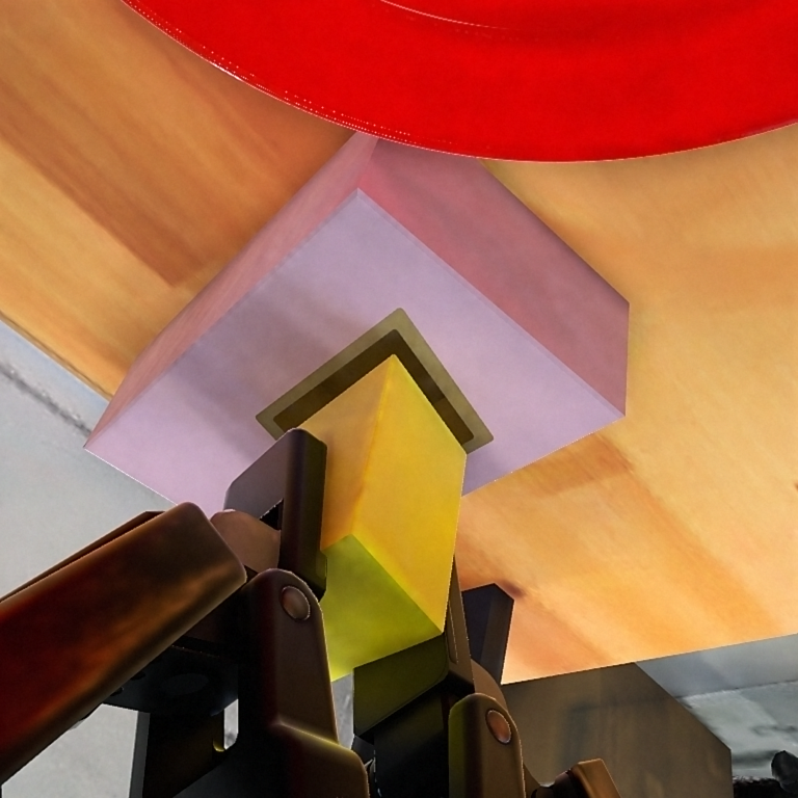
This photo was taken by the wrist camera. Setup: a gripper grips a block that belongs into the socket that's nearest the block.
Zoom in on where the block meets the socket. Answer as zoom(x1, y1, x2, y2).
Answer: zoom(160, 200, 630, 670)
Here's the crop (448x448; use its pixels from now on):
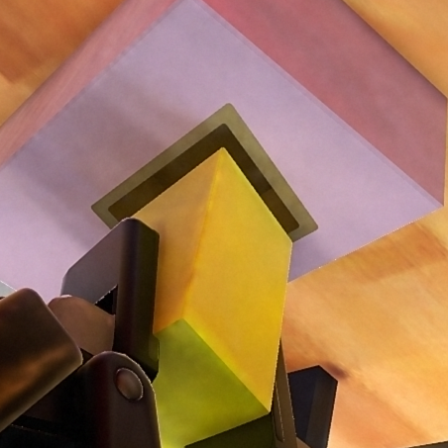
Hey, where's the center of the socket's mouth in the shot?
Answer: (201, 217)
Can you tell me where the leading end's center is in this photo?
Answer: (198, 237)
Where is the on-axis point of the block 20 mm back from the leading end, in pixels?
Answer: (179, 314)
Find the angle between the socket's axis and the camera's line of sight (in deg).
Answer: 51.0
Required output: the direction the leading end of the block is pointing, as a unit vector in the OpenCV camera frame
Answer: [0.15, -0.70, 0.70]
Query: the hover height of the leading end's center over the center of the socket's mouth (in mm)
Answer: 5.0
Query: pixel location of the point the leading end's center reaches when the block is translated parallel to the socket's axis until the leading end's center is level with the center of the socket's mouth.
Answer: (203, 219)
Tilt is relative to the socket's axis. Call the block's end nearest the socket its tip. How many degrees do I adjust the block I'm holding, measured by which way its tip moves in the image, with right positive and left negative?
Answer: 2.3°
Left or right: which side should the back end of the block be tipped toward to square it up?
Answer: Left
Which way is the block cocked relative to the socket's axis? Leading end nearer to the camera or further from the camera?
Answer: Further
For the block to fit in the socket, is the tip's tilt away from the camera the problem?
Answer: Yes
